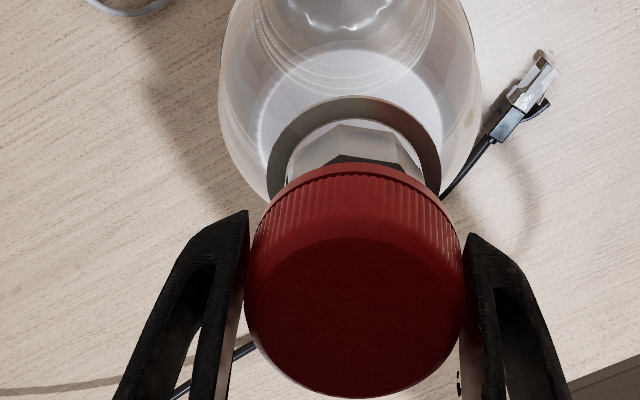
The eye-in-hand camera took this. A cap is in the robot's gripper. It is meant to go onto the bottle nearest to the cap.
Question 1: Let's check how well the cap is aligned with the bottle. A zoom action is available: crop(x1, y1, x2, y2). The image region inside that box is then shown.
crop(260, 30, 630, 400)
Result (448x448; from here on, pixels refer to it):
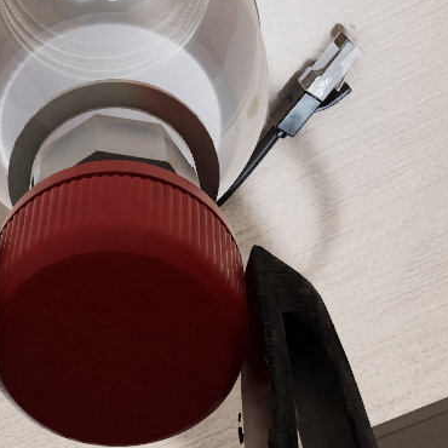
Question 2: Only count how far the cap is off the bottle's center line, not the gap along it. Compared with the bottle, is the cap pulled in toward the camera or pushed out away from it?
Pulled in
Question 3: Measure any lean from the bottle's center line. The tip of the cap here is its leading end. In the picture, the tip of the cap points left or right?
right
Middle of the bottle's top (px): [116, 231]
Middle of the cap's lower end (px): [116, 270]
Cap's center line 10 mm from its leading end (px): [113, 316]
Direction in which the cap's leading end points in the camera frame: [0.07, -0.47, 0.88]
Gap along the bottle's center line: 16 mm
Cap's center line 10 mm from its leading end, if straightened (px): [118, 316]
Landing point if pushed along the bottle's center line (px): [112, 211]
